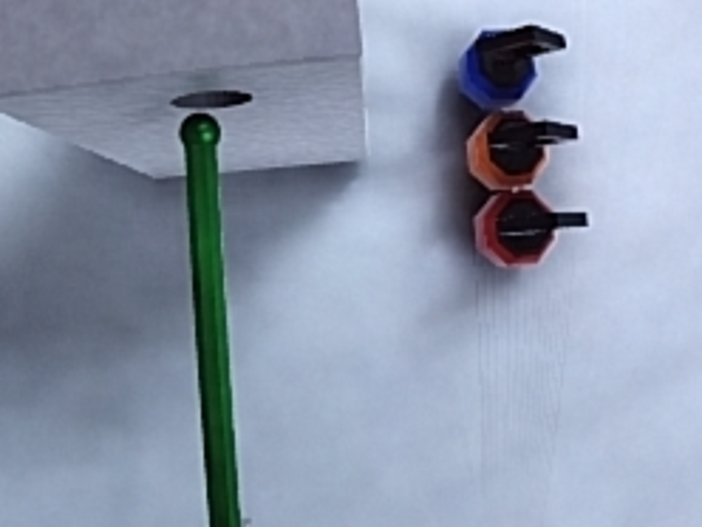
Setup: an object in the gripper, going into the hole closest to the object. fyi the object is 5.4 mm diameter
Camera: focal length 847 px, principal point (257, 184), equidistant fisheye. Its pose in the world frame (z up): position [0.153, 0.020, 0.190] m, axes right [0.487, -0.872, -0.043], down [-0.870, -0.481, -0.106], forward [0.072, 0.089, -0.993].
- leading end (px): (198, 112)
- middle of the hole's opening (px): (212, 100)
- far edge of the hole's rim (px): (212, 108)
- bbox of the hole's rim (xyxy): [171, 91, 253, 109]
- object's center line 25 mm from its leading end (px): (210, 307)
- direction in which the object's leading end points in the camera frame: [-0.06, -0.99, 0.12]
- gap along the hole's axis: 2.3 mm
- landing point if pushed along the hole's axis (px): (197, 95)
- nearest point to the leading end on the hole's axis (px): (213, 117)
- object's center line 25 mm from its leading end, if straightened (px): (211, 307)
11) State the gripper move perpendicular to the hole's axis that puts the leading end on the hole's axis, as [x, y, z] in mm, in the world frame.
[0.8, -1.2, -4.0]
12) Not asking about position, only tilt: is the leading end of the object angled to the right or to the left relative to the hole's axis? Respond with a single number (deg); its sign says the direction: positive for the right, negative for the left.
0
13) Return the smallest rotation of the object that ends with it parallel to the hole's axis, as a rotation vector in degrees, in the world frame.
[0, 0, 0]
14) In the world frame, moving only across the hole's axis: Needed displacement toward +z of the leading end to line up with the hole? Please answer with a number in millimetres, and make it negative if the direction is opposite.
-4.0
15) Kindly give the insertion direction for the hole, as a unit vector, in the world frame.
[0.84, 0.55, 0.00]
